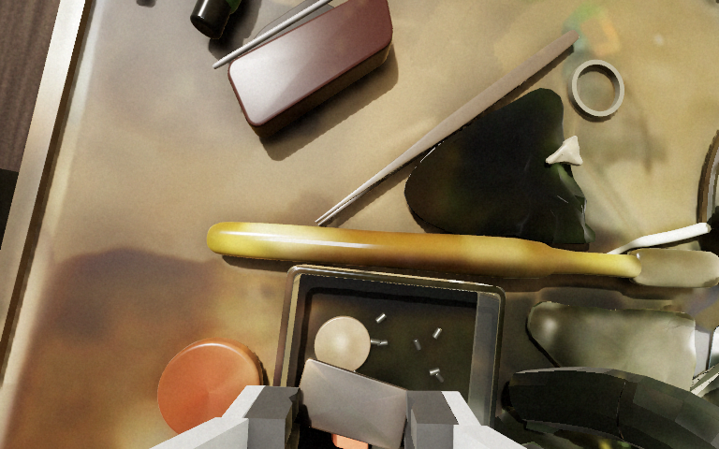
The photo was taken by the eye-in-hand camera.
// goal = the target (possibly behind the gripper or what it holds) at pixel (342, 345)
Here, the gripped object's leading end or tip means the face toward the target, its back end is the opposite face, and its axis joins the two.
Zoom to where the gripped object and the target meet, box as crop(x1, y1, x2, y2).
crop(230, 239, 440, 449)
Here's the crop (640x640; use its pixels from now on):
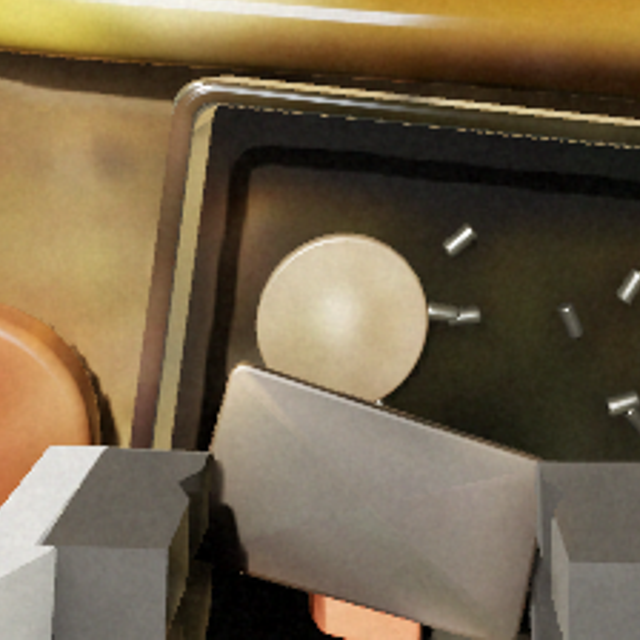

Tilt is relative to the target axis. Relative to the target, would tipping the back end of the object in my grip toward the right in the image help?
Yes

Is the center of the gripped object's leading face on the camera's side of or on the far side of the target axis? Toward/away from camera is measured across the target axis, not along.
far side

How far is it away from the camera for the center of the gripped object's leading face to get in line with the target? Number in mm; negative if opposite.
-8

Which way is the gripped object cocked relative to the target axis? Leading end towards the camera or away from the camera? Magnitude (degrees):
away, 15°

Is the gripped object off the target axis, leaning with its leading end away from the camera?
yes

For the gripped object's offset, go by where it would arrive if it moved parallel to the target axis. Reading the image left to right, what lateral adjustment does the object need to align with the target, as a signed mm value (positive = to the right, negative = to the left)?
-1 mm

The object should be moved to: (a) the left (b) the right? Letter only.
a

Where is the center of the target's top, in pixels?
(343, 324)

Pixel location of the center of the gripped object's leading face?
(372, 495)

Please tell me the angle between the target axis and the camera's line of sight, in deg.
21°

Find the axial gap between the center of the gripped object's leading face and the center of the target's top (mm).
21 mm

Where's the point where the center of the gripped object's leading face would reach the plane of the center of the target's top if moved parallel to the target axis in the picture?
(358, 391)

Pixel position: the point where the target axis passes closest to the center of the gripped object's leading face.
(352, 410)

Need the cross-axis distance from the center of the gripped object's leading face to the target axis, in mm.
8 mm
